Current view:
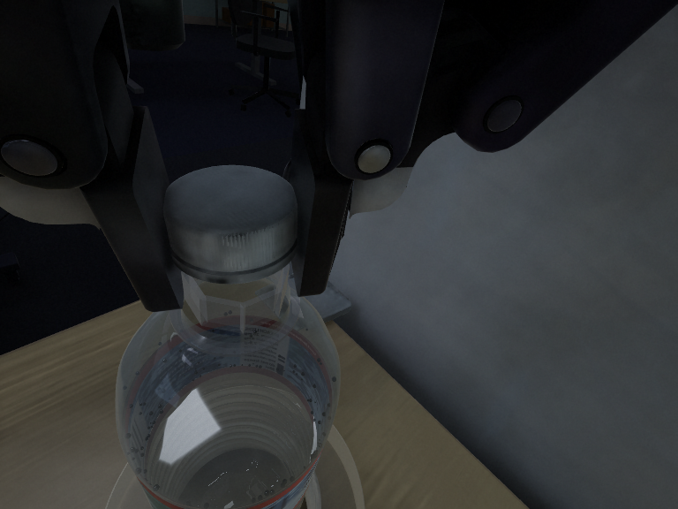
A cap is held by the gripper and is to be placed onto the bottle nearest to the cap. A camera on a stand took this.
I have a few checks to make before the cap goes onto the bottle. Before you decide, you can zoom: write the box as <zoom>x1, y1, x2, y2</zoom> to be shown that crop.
<zoom>160, 150, 390, 380</zoom>
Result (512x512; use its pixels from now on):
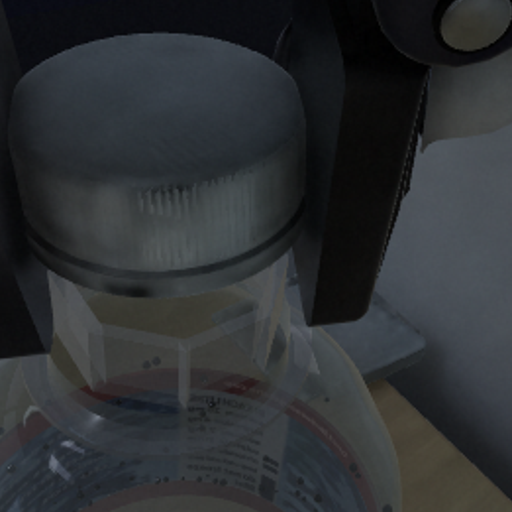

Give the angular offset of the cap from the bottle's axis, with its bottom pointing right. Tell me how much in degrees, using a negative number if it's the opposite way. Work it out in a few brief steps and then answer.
Bottom at (170, 199)
10 mm back along its center line: (162, 117)
If it were straight, that would be at (171, 117)
The difference has a component of 8.3 px left
At about 10.99 px/mm, that's 8.3 / 10.99 = 0.8 mm
Its rear end leans asin(0.8 / 10) = 5° that way, so its bottom points right
Answer: 5

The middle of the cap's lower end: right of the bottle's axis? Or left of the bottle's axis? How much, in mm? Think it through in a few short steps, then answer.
Bottom at (170, 199), bottle at (174, 263)
Gap along the axis ≈ 3.8 mm
Pushed straight on, it lands at (170, 227)
Its miss has a component of 4.1 px left
Scale that way ≈ 10.04 px/mm
Offset = 4.1 / 10.04 = 0.4 mm
Answer: left, 0.4 mm

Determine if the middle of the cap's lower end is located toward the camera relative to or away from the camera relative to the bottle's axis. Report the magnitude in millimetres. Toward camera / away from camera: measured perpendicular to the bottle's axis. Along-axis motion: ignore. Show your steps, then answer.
Bottom at (170, 199), bottle at (174, 263)
Gap along the axis ≈ 3.8 mm
Pushed straight on, it lands at (170, 227)
Its miss has a component of 35.1 px away from the camera
Scale that way ≈ 6.46 px/mm
Offset = 35.1 / 6.46 = 5.4 mm
Answer: away, 5.4 mm
